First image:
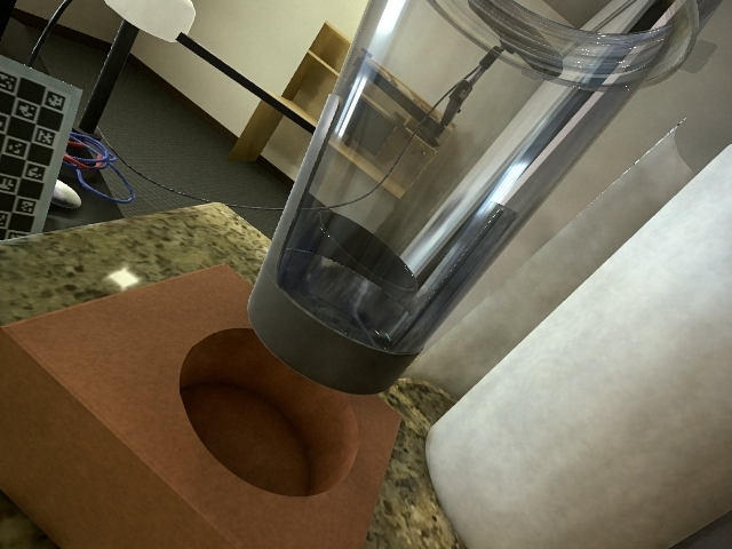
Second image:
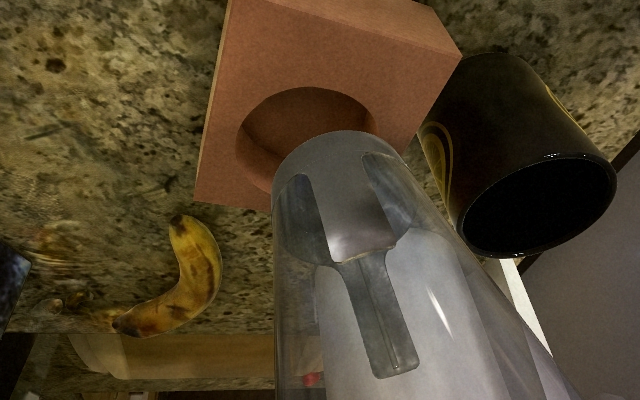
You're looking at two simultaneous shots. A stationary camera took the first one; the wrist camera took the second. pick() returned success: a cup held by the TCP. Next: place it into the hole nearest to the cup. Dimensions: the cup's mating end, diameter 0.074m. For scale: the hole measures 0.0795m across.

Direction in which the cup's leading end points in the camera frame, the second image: [-0.18, -0.63, 0.75]
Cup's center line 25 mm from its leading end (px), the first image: (352, 290)
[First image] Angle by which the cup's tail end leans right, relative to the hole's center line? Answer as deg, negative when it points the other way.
-8
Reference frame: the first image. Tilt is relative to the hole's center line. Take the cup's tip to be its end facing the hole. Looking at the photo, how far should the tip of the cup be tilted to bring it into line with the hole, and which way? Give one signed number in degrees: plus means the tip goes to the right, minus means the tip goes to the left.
-8°
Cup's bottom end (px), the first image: (323, 338)
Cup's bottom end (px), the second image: (337, 186)
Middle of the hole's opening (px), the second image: (308, 150)
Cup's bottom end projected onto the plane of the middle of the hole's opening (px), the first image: (289, 380)
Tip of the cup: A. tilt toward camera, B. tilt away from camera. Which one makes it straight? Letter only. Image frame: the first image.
B
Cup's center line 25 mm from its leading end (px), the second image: (348, 218)
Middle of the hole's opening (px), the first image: (279, 398)
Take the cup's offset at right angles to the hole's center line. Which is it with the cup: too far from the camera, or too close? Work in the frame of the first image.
Too far from the camera, 12.8 mm.
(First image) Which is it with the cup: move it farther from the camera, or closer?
Move it closer to the camera, 12.8 mm.
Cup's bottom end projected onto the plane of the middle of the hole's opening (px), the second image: (331, 151)
